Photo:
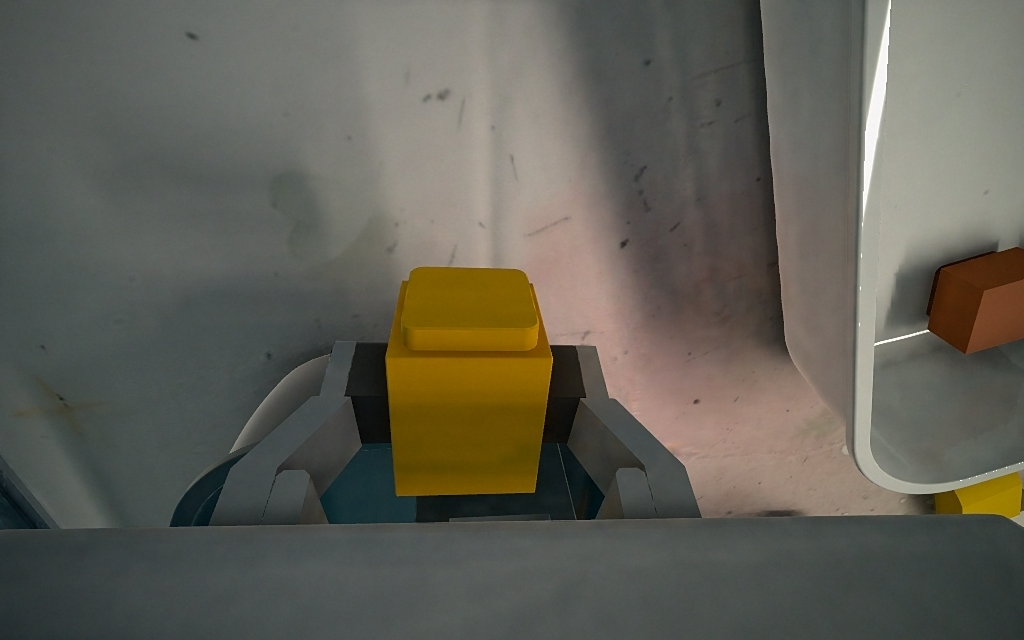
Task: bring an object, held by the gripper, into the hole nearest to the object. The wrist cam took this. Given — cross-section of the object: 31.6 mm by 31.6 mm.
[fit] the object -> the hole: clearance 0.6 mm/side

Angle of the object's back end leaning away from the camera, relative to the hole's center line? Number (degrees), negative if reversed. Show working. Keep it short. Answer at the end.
Leading end at (465, 443)
30 mm back along its center line: (468, 346)
If it were straight, that would be at (467, 346)
The difference has a component of 0.1 px towards the camera
At about 2.56 px/mm, that's 0.1 / 2.56 = 0.0 mm
Its back end leans asin(0.0 / 30) = 0° that way
So: 0

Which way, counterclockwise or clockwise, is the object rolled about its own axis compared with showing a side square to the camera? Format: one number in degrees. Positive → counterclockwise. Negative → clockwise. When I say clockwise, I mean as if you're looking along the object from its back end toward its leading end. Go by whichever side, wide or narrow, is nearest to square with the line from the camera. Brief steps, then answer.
Across its leading end, its midline runs from (402, 444) to (527, 442)
Square to the camera, that would run from (402, 443) to (527, 444)
So it's rolled about 2° counterclockwise
So: 2

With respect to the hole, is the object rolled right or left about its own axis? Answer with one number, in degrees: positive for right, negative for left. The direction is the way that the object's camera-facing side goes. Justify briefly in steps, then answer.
Across its leading end, its midline runs from (402, 444) to (527, 442)
Matched to the hole, that would run from (402, 445) to (527, 442)
So it's rolled about 1° left
So: -1

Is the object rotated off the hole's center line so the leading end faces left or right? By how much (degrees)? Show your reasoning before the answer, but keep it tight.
Leading end at (465, 443)
30 mm back along its center line: (468, 346)
If it were straight, that would be at (467, 346)
The difference has a component of 1.5 px right
At about 4.5 px/mm, that's 1.5 / 4.5 = 0.3 mm
Its back end leans asin(0.3 / 30) = 1° that way, so its leading end points left
So: 1° left

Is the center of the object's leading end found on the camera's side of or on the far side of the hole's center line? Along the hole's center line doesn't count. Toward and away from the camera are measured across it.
Far side

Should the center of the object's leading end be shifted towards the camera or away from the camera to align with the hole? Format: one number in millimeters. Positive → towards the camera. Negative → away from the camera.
2.4

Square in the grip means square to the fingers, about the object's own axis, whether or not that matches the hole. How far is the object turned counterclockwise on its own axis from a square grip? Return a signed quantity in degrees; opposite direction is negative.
1

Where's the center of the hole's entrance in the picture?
(504, 562)

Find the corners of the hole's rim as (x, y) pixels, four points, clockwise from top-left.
(449, 518), (549, 513), (569, 614), (448, 623)

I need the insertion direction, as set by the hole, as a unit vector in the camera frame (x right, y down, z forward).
[-0.06, 0.85, 0.52]

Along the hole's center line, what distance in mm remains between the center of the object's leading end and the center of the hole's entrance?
45.8 mm

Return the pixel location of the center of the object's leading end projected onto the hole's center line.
(513, 452)

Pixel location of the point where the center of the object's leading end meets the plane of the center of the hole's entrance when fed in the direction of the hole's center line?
(464, 553)
